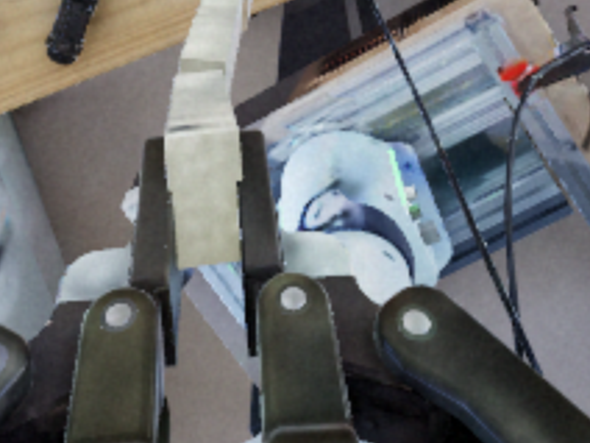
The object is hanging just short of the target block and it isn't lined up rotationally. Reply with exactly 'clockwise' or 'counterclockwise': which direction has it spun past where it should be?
counterclockwise

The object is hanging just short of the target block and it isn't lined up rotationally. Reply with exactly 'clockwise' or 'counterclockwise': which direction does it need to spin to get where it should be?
clockwise

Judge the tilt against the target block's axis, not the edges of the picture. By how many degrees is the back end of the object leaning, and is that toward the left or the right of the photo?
4°, toward the right.

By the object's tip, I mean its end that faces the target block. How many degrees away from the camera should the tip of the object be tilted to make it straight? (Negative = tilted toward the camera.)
-20°

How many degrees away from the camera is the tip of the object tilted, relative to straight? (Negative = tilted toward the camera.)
20°

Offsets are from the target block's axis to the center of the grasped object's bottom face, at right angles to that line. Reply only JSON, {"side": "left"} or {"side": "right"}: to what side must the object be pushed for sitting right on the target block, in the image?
{"side": "left"}
